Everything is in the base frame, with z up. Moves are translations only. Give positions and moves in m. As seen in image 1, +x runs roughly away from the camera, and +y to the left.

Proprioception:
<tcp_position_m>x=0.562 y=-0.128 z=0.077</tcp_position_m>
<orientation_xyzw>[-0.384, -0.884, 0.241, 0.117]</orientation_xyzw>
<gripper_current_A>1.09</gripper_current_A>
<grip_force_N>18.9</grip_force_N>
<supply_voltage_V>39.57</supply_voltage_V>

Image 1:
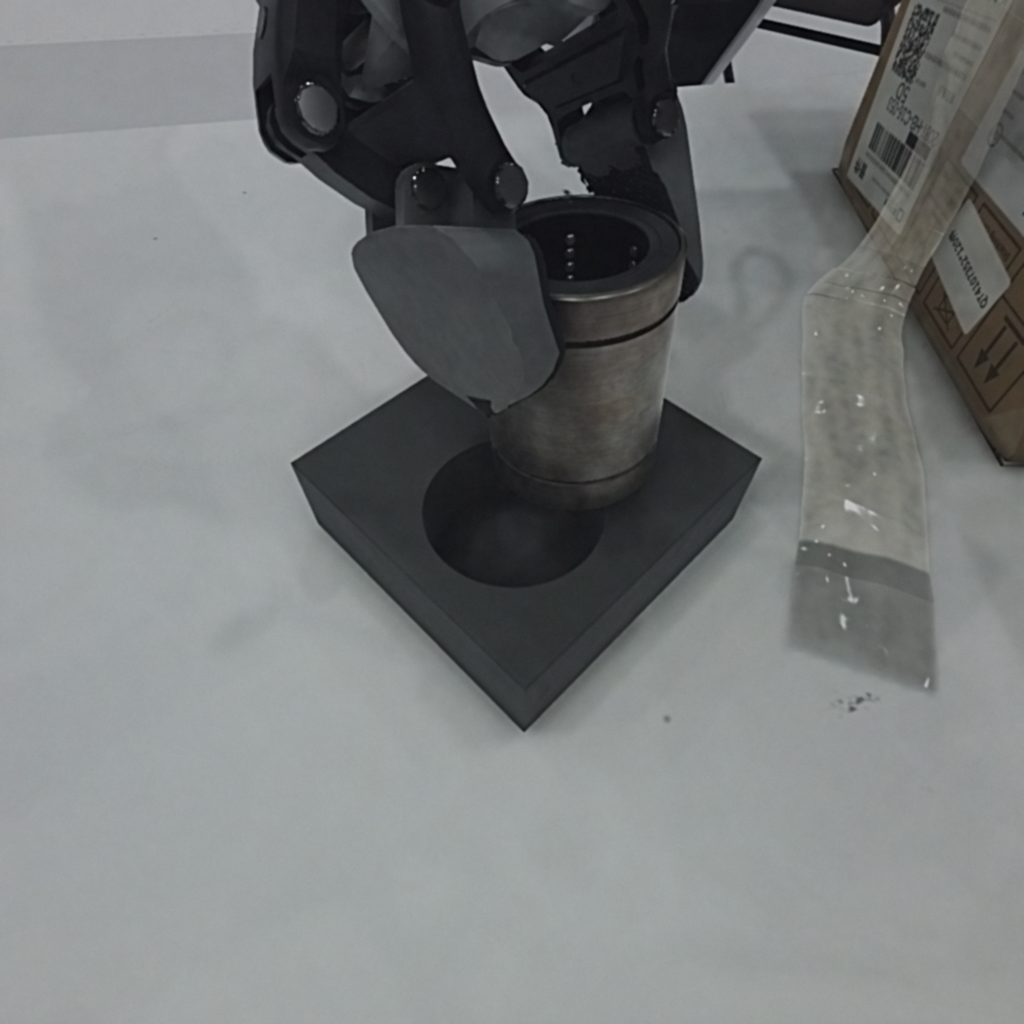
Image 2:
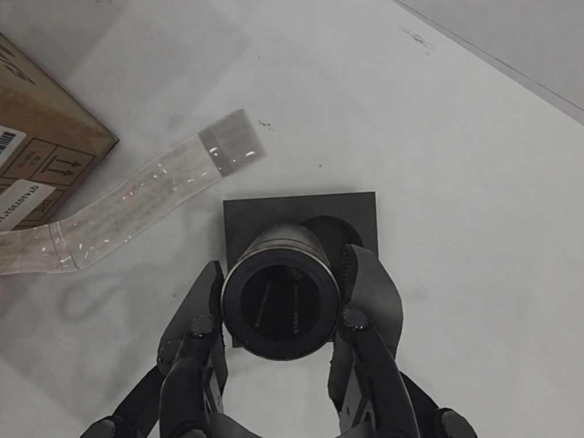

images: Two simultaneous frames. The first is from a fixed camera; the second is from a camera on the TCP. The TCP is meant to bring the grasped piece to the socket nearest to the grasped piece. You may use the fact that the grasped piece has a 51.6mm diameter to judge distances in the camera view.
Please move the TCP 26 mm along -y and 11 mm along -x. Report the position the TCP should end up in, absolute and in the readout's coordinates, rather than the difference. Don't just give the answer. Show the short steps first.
Now at x=0.562 y=-0.128 z=0.077
Move by x=-0.011 y=-0.026 z=0.000
x: 0.562 - 0.011 = 0.551
y: -0.128 - 0.026 = -0.154
z: 0.077 + 0.000 = 0.077
Final answer: x=0.551 y=-0.154 z=0.077
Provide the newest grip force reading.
18.9 N
